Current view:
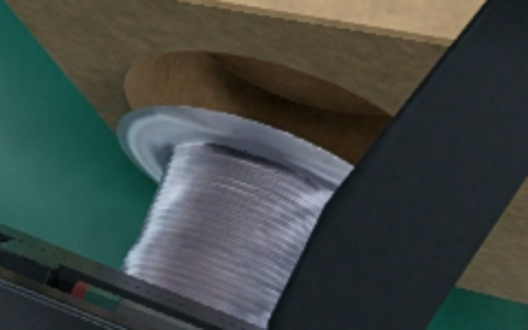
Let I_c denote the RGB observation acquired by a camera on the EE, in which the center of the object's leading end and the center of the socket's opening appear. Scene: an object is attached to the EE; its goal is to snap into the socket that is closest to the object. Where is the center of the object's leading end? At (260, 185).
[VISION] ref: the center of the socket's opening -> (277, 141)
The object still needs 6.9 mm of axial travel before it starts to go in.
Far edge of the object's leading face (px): (246, 227)
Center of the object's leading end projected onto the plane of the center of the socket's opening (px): (269, 157)
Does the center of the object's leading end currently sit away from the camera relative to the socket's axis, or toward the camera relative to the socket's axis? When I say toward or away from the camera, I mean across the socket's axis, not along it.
Away
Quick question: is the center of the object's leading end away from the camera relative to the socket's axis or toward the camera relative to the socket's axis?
Away
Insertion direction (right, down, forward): [0.30, -0.92, 0.25]
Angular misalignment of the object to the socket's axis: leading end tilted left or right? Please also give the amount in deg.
Right, 3°
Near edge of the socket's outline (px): (302, 68)
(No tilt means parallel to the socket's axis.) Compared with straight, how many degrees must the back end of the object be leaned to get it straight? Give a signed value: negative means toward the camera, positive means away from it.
+2°
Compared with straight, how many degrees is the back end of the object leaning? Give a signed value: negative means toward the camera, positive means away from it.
-2°
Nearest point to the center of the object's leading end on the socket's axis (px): (267, 170)
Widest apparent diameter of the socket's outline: 326 px
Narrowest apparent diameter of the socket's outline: 123 px
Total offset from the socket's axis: 10.5 mm
